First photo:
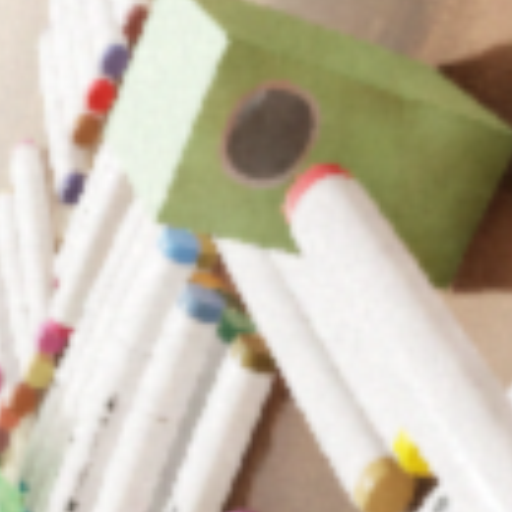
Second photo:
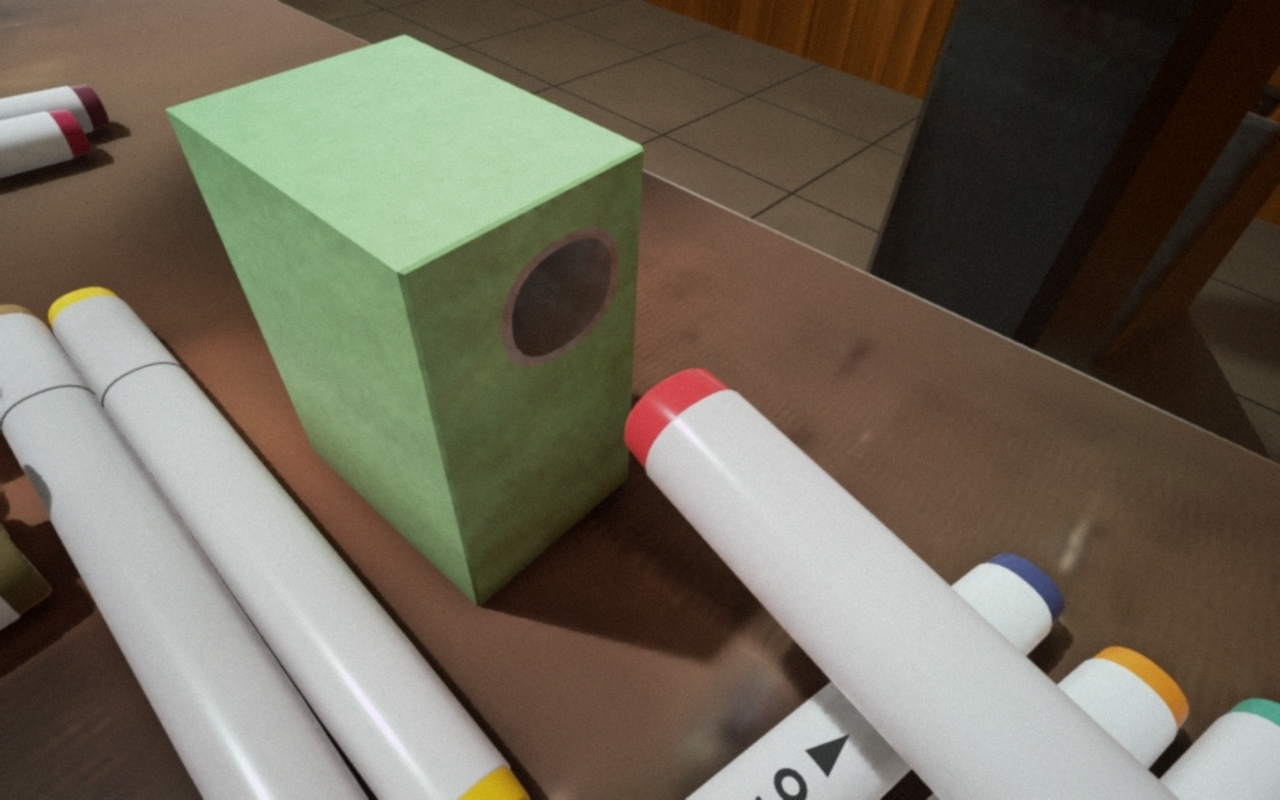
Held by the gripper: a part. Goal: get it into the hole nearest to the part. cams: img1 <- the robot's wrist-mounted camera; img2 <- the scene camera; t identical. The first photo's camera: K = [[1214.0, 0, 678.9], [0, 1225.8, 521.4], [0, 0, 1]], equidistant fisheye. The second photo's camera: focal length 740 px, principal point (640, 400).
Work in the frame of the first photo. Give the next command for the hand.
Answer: Swing the part's tail end 11° up in the image, pivoting on its leading end. Move the part 1.6 mm left and 4.7 mm up in the image. Then push it straight in.
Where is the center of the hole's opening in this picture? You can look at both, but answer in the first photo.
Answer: (270, 135)
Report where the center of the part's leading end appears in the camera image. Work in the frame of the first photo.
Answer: (316, 194)
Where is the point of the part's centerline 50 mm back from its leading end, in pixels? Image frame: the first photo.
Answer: (426, 365)
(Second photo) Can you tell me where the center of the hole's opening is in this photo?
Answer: (564, 298)
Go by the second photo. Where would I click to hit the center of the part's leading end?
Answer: (664, 405)
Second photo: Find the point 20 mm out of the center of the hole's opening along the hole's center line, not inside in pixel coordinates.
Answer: (673, 367)
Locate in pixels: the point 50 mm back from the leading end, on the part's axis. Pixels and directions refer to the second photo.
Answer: (985, 728)
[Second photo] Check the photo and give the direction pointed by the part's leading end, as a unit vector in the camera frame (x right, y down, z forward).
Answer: [-0.63, -0.64, 0.44]
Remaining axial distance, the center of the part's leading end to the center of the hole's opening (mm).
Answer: 21.2 mm
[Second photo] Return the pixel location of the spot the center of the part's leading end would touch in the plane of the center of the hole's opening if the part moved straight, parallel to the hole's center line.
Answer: (550, 330)
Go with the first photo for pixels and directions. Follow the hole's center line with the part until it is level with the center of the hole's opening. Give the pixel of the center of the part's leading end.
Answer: (281, 153)
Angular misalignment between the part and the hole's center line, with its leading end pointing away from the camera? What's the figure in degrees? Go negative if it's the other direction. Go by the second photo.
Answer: 1
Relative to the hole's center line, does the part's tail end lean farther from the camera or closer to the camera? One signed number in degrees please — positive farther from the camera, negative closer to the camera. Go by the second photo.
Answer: -1
